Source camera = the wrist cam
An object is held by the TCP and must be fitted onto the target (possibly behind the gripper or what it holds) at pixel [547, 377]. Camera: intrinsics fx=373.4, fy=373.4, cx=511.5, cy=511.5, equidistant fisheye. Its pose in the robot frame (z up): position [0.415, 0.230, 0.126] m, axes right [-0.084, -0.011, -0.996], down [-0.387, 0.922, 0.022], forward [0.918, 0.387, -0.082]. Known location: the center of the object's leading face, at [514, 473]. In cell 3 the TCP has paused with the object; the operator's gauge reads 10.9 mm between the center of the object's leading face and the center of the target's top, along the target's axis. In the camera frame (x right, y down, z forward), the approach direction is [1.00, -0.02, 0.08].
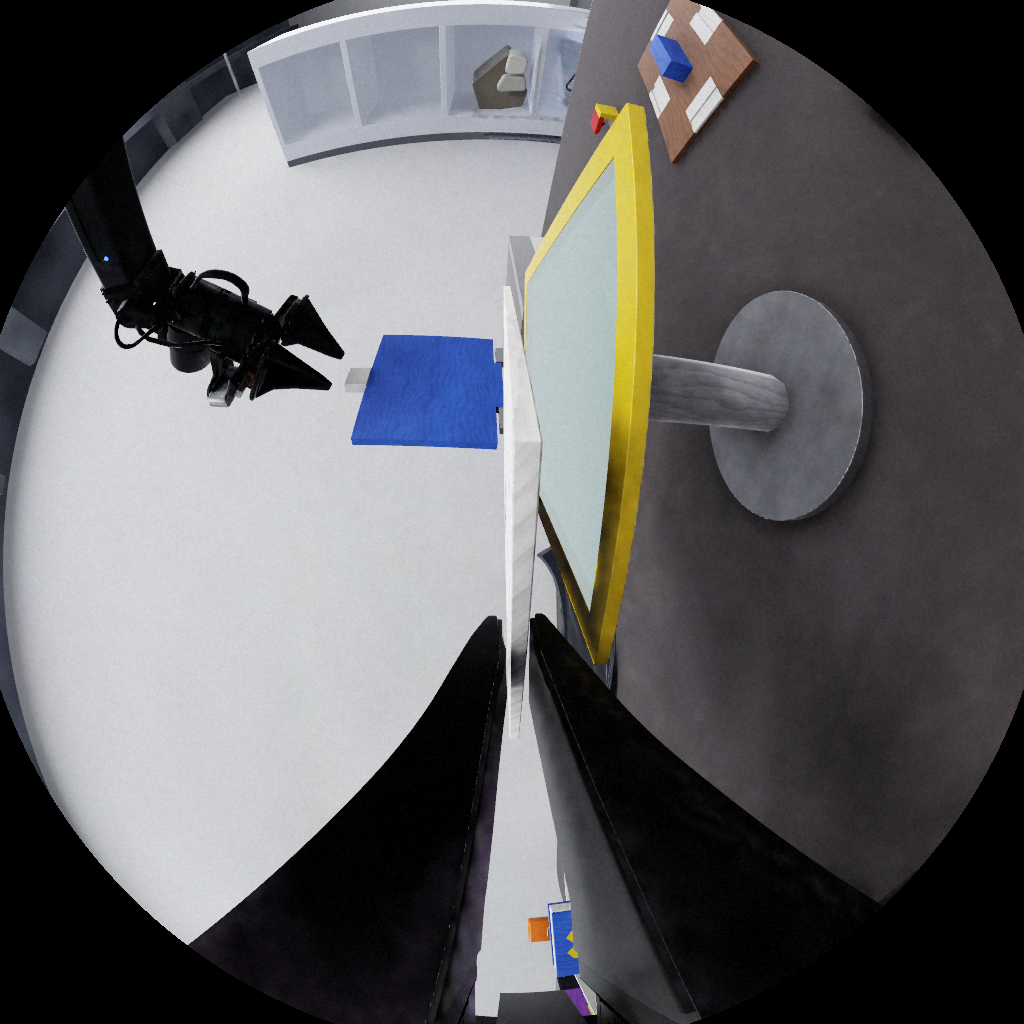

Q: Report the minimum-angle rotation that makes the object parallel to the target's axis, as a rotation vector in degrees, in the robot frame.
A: [1, -3, 0]
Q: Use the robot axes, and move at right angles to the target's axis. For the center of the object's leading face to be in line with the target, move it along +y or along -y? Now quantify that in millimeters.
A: -y, 31 mm
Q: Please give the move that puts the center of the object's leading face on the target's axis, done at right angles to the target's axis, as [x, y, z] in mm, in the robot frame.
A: [4.3, -31.4, 0.0]
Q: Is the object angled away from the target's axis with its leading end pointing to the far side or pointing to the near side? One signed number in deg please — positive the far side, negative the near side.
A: -3
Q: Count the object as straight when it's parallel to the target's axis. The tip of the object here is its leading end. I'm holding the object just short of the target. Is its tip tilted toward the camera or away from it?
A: Toward the camera.
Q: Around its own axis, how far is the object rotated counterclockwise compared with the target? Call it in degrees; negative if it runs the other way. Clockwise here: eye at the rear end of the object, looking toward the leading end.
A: -18
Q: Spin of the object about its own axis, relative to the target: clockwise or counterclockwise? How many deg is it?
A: clockwise, 18°
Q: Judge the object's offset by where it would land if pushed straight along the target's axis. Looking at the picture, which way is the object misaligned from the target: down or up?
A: Down
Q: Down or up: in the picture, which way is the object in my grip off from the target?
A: down
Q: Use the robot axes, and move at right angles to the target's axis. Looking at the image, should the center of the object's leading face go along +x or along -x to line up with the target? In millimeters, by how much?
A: +x, 4 mm
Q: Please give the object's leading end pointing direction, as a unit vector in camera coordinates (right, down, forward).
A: [1.00, -0.01, 0.02]
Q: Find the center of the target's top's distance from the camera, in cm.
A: 12.4 cm
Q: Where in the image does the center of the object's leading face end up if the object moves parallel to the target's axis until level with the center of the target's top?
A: [546, 473]
